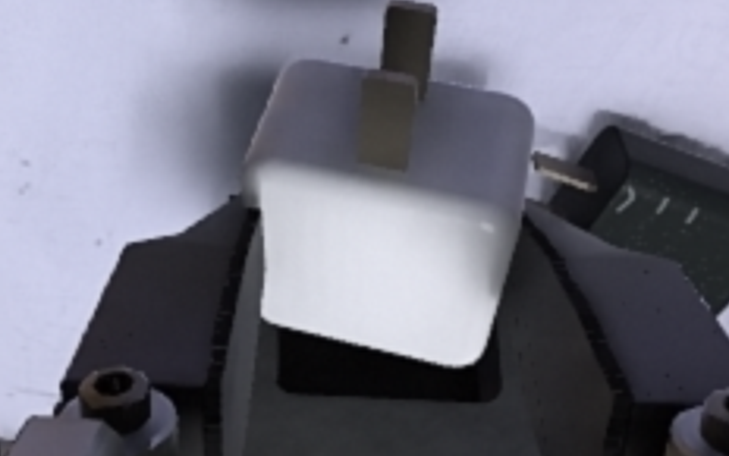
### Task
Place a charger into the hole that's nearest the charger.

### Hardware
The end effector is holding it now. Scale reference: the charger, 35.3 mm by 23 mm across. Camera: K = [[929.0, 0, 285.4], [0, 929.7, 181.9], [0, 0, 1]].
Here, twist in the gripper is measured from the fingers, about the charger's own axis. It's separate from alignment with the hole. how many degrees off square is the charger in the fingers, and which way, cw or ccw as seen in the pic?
13° cw

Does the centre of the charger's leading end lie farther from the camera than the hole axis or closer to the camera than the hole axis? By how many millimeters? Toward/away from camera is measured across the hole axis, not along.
0.1 mm farther

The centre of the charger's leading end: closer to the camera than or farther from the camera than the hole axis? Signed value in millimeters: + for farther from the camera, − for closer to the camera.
0.1

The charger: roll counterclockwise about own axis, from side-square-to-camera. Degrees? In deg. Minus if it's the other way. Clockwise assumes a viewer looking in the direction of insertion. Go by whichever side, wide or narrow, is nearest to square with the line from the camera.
-8

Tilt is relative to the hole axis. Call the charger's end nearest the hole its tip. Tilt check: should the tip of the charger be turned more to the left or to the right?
left

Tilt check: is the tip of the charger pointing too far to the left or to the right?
right

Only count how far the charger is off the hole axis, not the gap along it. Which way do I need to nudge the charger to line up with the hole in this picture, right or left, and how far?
Right, 3.0 mm

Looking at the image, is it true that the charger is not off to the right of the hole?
Yes

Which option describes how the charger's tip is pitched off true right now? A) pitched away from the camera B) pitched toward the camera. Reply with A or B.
B

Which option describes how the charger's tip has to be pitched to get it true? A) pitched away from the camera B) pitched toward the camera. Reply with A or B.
A

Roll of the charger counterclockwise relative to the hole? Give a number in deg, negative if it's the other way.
-13

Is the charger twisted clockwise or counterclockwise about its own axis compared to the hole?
Clockwise

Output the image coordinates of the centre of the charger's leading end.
(375, 290)

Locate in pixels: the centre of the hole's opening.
(387, 328)

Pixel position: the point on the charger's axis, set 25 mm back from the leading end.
(386, 190)

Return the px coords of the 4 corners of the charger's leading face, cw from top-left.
(296, 216), (487, 257), (465, 374), (258, 324)

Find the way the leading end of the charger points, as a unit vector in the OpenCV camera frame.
[0.02, 0.63, 0.78]

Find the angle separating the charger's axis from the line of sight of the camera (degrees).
33

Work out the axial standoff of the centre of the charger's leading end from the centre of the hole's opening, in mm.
12.4

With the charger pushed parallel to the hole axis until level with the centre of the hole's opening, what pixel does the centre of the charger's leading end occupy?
(369, 324)
